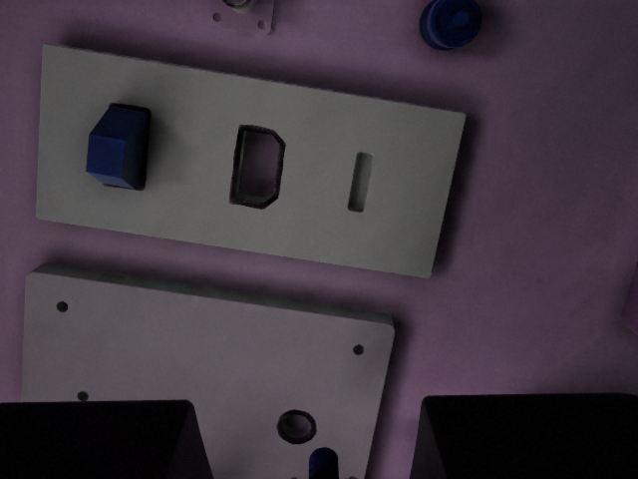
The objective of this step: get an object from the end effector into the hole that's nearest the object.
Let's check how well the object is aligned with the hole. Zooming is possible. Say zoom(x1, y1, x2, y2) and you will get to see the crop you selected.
zoom(240, 319, 400, 479)
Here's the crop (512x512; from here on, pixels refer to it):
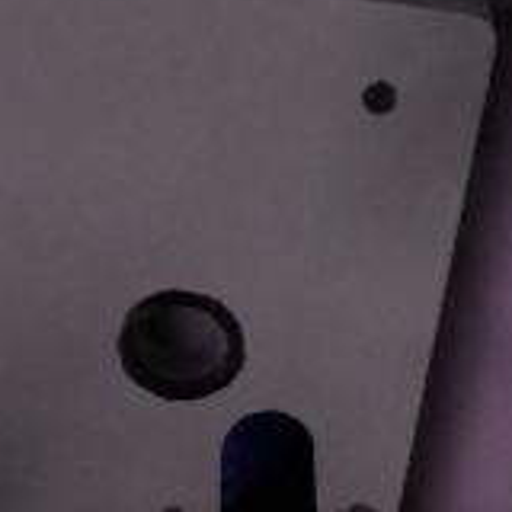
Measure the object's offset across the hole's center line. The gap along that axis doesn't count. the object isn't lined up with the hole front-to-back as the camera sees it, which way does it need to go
back, away from the camera
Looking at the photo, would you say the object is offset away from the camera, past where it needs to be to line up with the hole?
No
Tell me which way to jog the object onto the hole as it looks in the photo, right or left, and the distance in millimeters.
Left, 8.1 millimeters
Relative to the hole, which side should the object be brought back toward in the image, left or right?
Left
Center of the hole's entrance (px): (181, 346)
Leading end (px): (267, 447)
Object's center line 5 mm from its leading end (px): (268, 484)
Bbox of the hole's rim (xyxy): [135, 305, 227, 386]
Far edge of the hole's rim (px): (180, 386)
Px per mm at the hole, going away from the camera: 8.9
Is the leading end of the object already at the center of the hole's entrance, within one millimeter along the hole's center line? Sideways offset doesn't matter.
No
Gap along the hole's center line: 24.5 mm
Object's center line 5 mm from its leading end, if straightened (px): (268, 484)
